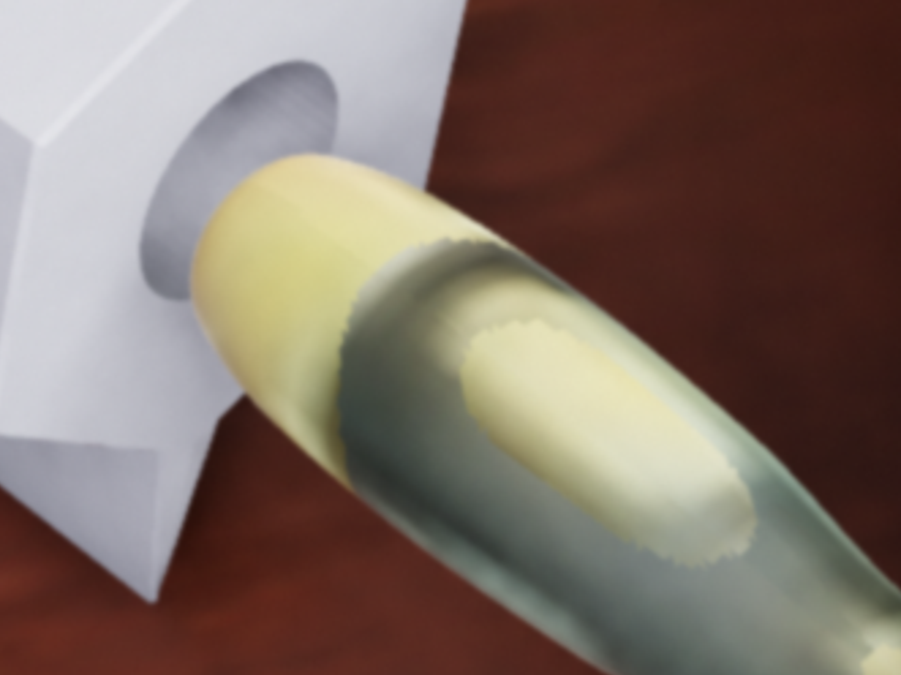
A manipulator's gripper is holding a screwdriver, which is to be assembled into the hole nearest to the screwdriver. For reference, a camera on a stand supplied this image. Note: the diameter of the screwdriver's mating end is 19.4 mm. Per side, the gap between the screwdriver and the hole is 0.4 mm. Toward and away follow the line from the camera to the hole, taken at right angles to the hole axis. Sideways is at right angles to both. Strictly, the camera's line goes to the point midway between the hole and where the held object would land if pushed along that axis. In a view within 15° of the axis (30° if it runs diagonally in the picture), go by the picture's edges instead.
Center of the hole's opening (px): (239, 181)
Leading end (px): (245, 226)
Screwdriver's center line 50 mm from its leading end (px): (734, 599)
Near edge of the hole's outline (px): (184, 139)
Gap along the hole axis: 4 mm
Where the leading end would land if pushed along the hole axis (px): (202, 194)
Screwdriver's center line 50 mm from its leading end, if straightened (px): (767, 611)
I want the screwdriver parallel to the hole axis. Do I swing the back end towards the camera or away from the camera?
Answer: Away
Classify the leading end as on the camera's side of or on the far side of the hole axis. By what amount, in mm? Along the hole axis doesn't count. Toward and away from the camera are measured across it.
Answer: Camera's side, 3 mm
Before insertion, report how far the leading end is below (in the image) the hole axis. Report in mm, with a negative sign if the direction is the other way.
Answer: +2
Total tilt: 6°
